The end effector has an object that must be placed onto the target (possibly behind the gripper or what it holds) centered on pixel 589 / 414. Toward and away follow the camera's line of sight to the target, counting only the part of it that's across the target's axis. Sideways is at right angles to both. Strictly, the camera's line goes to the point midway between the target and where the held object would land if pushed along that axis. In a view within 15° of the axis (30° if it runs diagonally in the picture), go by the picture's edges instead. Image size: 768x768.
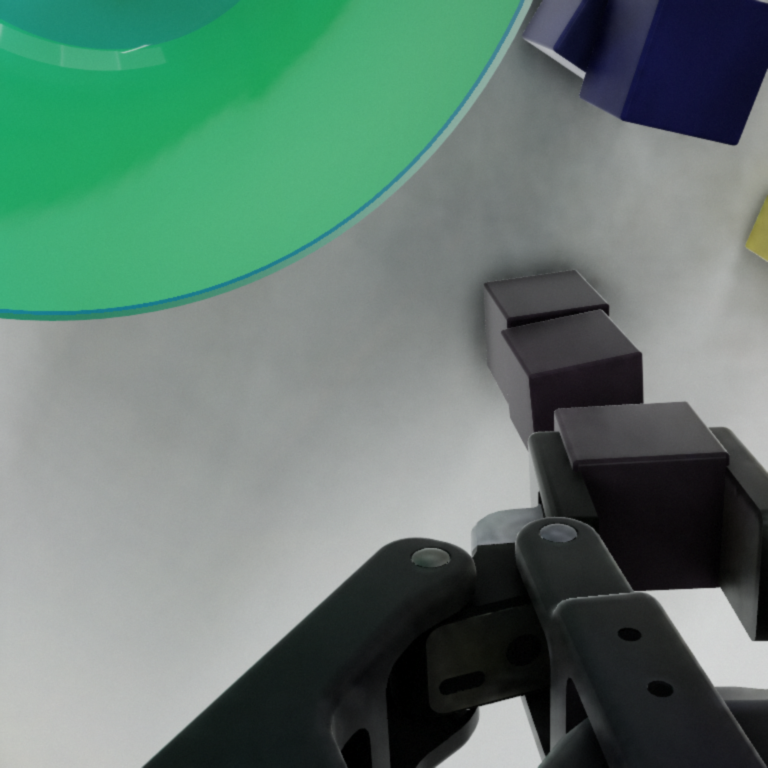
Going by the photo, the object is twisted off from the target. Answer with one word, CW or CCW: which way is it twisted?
CW

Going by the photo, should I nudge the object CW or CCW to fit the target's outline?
Nudge it 5° CCW.

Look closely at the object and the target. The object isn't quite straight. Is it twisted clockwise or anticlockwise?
clockwise

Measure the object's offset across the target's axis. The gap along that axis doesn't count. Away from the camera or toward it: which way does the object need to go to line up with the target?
away

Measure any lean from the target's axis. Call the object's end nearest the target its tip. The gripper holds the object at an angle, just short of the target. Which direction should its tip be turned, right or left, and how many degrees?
Left, 4 degrees

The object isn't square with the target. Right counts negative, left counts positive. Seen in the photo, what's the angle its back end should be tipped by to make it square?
-4°

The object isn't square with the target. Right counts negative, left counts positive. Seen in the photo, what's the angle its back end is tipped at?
4°

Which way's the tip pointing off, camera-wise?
Away from the camera.

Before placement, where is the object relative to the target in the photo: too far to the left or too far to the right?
It's too far to the left.
